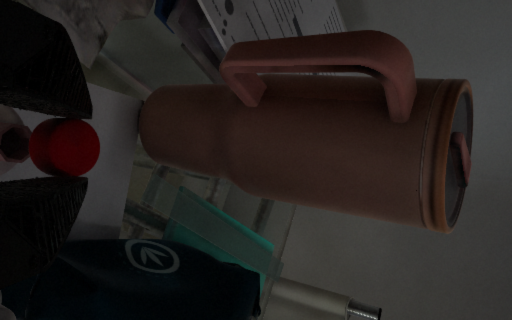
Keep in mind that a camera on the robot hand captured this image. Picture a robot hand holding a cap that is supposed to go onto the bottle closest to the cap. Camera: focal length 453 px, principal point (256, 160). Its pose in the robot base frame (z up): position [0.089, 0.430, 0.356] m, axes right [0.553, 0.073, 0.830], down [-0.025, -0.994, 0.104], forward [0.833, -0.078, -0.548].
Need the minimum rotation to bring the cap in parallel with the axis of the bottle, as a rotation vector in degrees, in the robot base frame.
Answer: [4, 1, 0]
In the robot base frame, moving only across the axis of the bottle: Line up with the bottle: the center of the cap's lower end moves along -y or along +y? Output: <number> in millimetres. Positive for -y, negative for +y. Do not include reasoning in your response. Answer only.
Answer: 1
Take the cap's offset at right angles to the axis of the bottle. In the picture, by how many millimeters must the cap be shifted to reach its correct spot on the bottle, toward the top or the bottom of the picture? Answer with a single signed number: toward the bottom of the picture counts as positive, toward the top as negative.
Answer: +1 mm
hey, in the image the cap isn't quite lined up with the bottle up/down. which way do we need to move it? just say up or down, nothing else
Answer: down
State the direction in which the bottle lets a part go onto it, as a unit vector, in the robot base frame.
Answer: [0.00, 0.00, -1.00]
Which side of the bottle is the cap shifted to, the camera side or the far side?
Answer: The camera side, 3 mm.
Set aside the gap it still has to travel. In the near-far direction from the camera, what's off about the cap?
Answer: It's too near the camera.
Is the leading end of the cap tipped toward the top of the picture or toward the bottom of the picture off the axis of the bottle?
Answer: down
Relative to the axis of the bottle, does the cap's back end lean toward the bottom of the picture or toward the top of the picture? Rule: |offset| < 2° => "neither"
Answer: up
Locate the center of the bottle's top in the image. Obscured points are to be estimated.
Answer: (17, 143)
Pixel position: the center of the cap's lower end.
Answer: (55, 146)
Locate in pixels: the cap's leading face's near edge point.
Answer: (27, 142)
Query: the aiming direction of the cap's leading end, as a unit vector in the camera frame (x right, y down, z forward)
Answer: [-0.82, -0.04, 0.57]
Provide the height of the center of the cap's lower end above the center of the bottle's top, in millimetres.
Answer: 34
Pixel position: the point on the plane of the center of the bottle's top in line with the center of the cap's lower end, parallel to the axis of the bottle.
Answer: (12, 140)
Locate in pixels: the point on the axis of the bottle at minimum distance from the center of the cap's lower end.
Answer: (60, 150)
